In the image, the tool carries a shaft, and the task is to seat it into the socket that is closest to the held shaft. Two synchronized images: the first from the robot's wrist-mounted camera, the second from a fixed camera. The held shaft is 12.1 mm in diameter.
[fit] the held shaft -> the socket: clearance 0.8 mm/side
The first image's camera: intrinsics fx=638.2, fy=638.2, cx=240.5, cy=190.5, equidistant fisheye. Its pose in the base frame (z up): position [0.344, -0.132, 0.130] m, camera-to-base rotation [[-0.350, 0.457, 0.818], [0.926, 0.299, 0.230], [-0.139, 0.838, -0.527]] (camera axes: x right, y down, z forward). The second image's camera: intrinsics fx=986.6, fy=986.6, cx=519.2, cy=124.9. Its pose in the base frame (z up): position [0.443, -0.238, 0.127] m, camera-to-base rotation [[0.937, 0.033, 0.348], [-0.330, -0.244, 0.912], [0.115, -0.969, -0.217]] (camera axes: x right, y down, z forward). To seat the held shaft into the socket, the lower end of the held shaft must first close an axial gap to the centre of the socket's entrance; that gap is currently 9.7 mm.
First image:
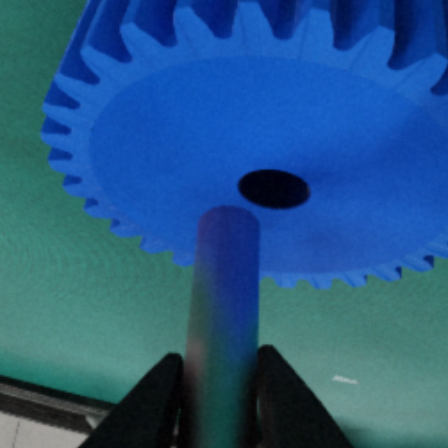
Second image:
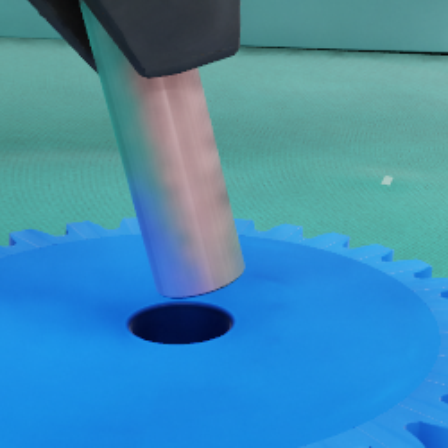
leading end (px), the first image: (228, 226)
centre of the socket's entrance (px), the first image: (274, 190)
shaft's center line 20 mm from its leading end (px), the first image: (224, 310)
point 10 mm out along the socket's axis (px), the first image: (268, 233)
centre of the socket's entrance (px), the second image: (181, 321)
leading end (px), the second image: (201, 279)
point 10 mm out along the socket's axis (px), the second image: (184, 258)
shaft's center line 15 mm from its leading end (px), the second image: (176, 179)
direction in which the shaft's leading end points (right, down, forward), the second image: [0.14, 0.95, 0.29]
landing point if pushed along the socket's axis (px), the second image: (198, 343)
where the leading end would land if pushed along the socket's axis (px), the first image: (236, 184)
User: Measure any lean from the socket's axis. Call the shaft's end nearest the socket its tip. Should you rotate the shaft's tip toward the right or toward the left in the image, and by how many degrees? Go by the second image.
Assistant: Toward the left, 15°
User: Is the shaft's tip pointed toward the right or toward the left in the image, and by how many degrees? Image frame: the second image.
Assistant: Toward the right, 15°
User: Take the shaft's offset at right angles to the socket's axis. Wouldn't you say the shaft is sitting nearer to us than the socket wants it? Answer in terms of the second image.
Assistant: Yes
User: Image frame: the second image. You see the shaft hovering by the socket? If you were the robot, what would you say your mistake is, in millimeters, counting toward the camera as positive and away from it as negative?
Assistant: +7.4 mm
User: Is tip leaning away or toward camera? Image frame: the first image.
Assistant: away
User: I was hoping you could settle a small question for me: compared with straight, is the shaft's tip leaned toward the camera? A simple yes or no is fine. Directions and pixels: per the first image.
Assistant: No
